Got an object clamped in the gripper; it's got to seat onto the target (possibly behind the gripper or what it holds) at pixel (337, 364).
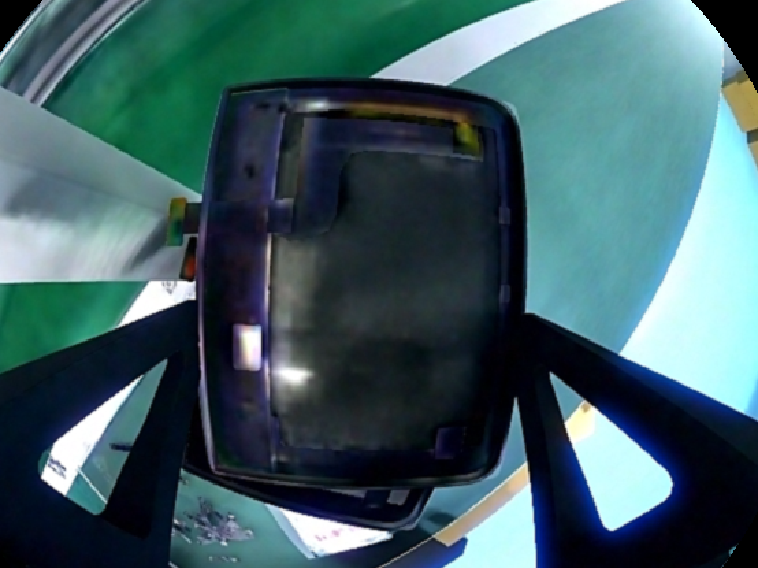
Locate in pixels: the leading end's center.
(362, 283)
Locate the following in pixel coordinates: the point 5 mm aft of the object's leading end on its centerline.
(362, 283)
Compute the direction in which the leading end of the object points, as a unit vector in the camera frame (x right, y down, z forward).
[-0.03, -0.06, 1.00]
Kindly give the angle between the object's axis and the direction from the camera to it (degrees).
1°
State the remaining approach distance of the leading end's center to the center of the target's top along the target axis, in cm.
Can't tell exactly when looking along the axis: roughly 0 to 0.6 cm. A look from the side would settle it.
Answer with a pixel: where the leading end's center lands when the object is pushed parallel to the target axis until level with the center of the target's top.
(361, 283)
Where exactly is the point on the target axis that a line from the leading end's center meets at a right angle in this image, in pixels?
(337, 367)
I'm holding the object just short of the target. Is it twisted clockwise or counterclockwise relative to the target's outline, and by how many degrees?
Counterclockwise, 15 degrees.
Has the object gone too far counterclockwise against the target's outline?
Yes
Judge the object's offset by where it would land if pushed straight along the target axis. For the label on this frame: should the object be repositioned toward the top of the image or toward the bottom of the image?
Bottom
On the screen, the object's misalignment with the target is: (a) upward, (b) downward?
(a) upward
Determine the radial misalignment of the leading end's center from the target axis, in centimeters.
2.5 cm
